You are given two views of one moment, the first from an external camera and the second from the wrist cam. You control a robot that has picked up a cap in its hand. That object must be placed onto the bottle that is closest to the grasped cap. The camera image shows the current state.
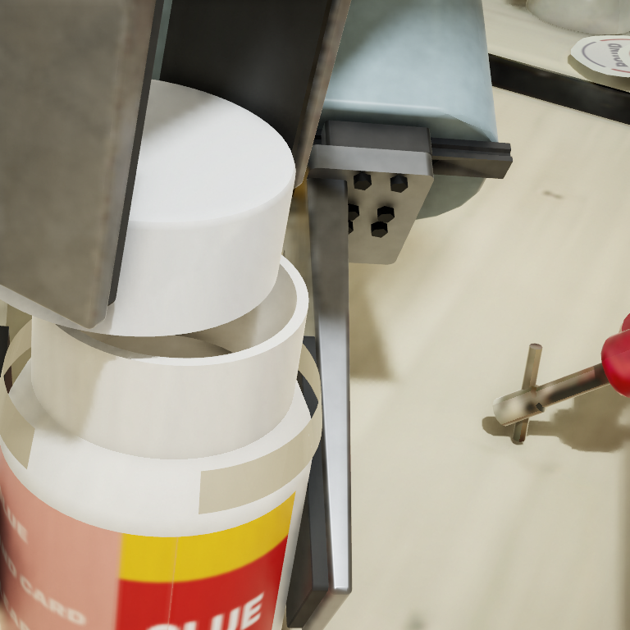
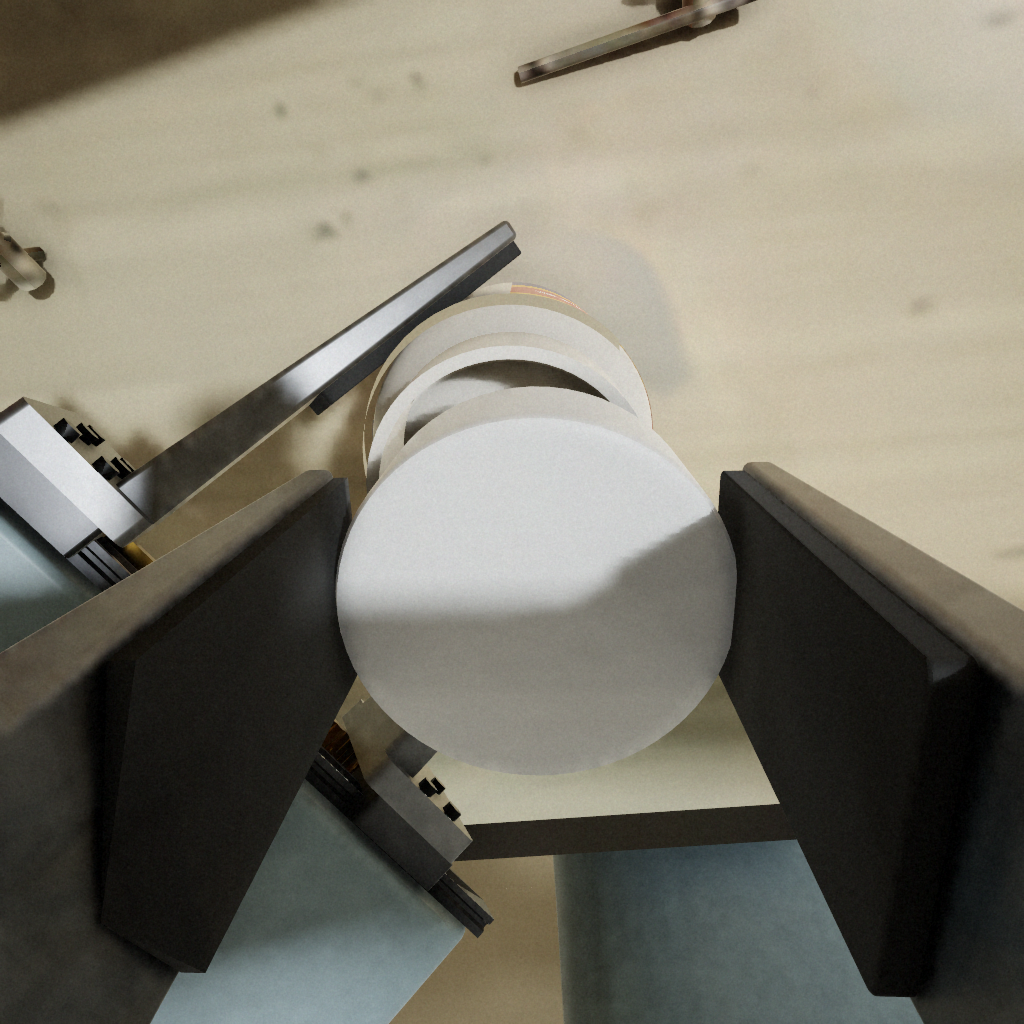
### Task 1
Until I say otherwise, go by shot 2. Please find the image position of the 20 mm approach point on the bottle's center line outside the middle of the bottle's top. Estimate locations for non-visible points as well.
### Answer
[507, 545]

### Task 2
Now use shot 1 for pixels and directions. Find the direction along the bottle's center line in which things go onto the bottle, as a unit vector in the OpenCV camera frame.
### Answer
[-0.14, 0.83, 0.53]

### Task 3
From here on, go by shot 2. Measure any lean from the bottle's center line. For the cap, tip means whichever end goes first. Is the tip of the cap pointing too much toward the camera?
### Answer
No

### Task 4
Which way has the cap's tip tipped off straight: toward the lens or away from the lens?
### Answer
Away from the lens, by 1.7°.

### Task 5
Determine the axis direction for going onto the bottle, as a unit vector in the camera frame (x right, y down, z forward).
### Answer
[0.02, -0.37, 0.93]

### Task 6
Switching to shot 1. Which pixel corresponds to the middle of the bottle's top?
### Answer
[173, 283]

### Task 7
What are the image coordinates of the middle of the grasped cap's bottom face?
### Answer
[122, 246]

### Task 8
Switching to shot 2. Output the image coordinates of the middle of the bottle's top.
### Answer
[510, 493]

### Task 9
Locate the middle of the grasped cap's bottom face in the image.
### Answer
[535, 554]

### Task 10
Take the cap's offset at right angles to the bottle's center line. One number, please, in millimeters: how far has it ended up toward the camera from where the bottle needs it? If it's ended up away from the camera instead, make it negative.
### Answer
-8.0 mm

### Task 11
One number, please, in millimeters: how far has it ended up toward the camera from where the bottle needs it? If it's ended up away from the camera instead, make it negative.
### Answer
-8.0 mm

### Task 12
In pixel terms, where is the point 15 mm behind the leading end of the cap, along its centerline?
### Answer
[535, 599]

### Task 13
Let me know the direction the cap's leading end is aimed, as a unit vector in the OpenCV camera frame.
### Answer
[0.03, -0.34, 0.94]

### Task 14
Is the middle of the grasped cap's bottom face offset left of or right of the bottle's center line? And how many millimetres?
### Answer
right, 4.0 mm

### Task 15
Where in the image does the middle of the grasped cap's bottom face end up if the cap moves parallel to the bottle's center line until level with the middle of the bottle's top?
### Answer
[534, 539]

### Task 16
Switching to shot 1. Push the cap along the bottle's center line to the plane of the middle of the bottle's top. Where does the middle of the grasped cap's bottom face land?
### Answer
[120, 276]
